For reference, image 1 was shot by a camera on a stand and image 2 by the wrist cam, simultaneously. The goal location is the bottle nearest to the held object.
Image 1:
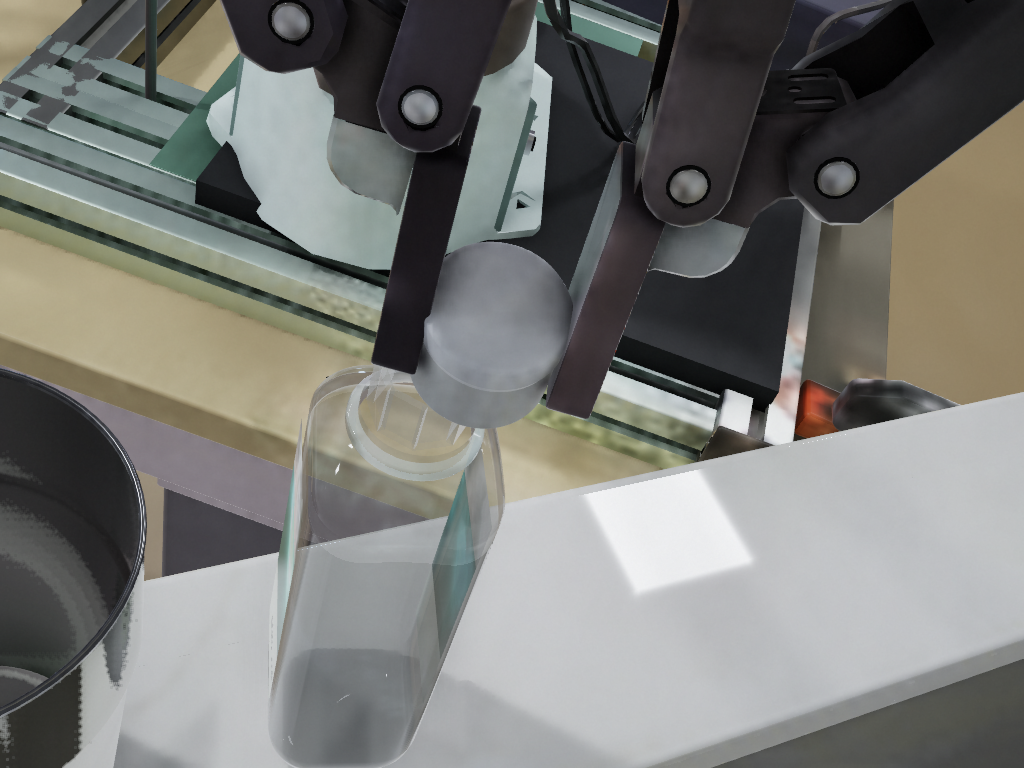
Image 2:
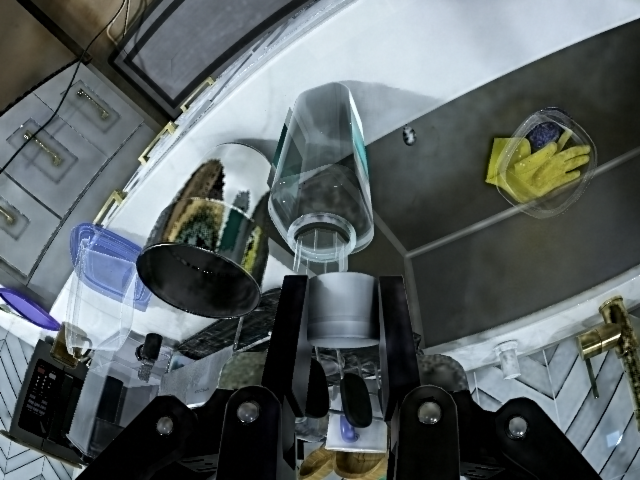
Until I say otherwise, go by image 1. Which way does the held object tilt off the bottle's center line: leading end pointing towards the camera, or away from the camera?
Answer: away
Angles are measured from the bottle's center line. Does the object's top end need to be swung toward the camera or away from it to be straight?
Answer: The top end needs to be swung away from the camera.
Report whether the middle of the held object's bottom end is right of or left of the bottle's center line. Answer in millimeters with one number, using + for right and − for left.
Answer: 7.4
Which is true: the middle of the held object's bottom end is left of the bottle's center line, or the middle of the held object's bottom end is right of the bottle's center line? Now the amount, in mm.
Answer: 7.4 mm right
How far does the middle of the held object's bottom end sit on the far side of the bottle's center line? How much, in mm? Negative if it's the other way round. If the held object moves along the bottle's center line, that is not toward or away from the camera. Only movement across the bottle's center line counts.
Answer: -0.5
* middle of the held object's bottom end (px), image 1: (478, 365)
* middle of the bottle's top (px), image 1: (430, 369)
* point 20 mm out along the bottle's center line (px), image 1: (454, 283)
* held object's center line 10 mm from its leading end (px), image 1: (489, 335)
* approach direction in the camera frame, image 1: [-0.23, 0.65, 0.72]
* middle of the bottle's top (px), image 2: (319, 270)
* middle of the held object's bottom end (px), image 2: (342, 284)
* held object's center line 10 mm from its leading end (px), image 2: (342, 315)
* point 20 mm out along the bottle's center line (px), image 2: (316, 326)
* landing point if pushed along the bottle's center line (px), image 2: (342, 271)
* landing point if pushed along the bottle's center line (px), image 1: (472, 384)
